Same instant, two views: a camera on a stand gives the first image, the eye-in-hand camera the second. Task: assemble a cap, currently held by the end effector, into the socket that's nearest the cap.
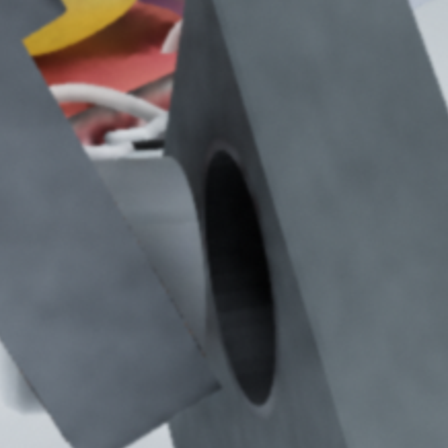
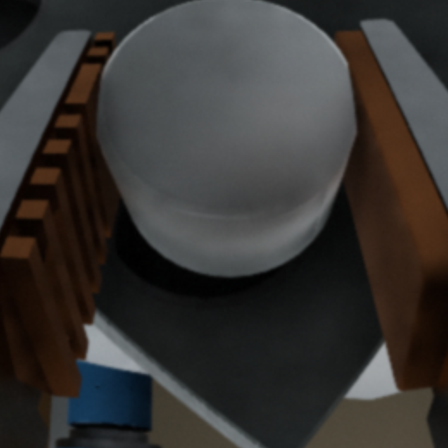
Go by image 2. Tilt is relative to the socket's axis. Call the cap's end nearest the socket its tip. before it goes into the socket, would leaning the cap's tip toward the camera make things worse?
no

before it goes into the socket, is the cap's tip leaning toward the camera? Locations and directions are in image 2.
no

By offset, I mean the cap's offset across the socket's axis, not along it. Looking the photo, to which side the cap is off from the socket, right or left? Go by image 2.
Right

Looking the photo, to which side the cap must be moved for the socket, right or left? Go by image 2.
Left
